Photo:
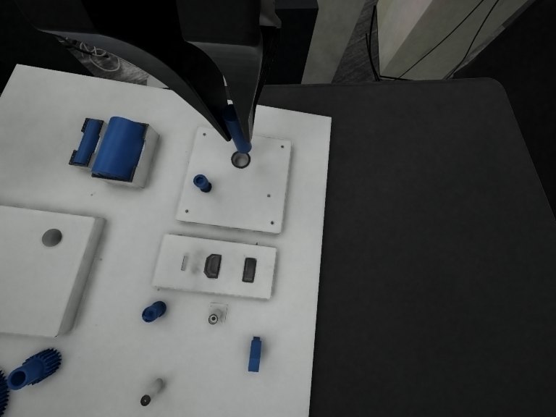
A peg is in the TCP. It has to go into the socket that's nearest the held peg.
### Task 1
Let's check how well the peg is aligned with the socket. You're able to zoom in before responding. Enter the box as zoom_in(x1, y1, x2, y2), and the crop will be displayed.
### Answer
zoom_in(200, 100, 300, 200)
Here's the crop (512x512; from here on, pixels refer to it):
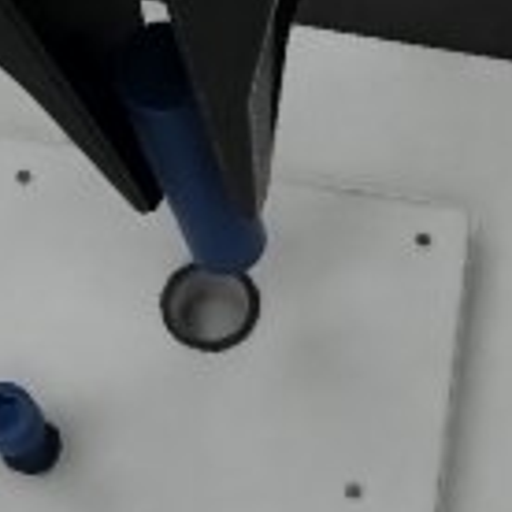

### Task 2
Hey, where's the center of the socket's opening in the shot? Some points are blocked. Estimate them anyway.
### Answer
[210, 304]

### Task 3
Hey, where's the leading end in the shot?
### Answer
[227, 240]

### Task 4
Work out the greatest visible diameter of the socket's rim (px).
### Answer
79

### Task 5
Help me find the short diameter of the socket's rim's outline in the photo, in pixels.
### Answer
72

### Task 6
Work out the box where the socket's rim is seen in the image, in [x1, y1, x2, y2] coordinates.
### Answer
[171, 268, 248, 340]

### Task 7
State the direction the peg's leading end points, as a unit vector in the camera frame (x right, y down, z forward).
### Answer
[-0.01, 0.18, 0.98]

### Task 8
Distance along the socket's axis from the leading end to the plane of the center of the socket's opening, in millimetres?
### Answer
20 mm

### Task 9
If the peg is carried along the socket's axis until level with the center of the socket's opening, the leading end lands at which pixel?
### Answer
[236, 287]

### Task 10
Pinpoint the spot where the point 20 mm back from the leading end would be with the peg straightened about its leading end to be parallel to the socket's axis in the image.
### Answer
[216, 182]

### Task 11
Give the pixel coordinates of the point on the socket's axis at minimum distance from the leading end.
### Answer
[197, 259]

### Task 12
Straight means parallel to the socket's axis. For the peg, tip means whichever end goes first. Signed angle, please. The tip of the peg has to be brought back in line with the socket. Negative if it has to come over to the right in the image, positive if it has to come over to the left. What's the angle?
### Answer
4°

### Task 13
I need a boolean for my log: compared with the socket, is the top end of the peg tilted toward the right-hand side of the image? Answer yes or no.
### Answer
no

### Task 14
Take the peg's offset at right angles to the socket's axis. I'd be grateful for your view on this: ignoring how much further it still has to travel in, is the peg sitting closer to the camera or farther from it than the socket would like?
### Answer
farther

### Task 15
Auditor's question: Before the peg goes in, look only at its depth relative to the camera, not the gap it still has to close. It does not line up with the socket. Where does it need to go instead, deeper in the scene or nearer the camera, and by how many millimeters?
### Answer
Nearer the camera, 3 mm

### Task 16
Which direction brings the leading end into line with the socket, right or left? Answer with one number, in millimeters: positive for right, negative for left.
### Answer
-7
